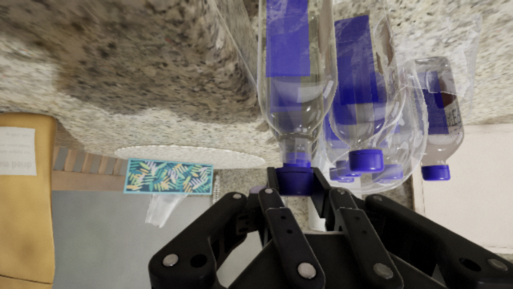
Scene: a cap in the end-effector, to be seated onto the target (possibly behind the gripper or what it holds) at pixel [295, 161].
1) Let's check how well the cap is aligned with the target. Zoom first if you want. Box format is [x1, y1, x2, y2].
[230, 140, 330, 240]
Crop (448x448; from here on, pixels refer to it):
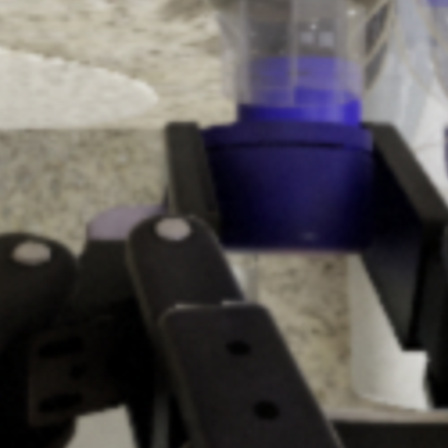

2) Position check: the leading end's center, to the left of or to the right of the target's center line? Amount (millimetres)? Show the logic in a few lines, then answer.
Leading end at (281,135), target at (293,96)
Gap along the axis ≈ 7.1 mm
Pushed straight on, it lands at (280,95)
Its miss has a component of 12.6 px to the left
Scale that way ≈ 5.72 px/mm
Offset = 12.6 / 5.72 = 2.2 mm
Answer: 2.2 mm left
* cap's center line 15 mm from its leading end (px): (283,223)
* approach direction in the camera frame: [0.02, -0.97, 0.22]
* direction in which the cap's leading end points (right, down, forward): [0.02, -0.96, 0.28]
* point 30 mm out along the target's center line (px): (296,270)
